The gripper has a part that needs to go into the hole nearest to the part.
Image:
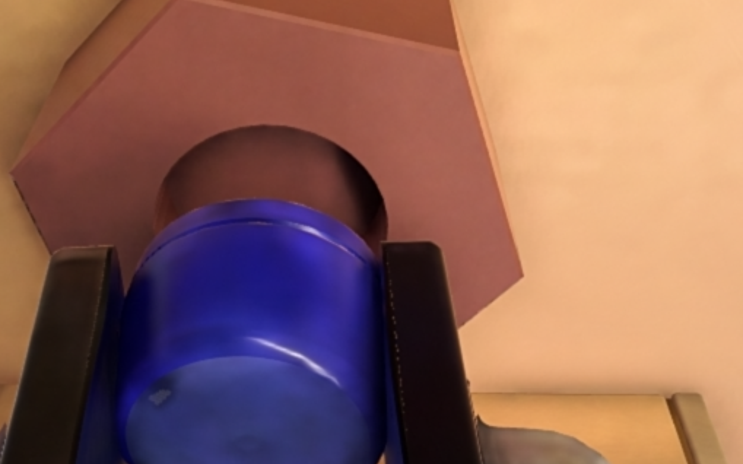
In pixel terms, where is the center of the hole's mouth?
(270, 228)
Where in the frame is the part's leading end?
(261, 294)
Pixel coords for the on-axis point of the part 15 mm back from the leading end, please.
(252, 392)
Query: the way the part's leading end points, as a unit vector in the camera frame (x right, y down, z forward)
[0.03, -0.56, 0.83]
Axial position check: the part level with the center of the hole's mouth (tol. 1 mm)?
no
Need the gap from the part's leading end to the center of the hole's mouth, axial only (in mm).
22.7 mm
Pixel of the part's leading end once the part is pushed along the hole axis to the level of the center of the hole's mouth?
(272, 191)
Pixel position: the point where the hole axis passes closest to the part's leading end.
(258, 334)
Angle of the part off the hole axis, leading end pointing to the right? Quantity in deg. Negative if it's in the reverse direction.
-1
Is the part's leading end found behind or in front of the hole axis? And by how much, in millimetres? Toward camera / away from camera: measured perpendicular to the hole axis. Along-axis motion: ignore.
in front, 5.8 mm
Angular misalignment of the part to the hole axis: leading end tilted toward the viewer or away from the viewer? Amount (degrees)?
toward, 6 degrees
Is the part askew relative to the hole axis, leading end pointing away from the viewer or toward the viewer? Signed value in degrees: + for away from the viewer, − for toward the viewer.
-6
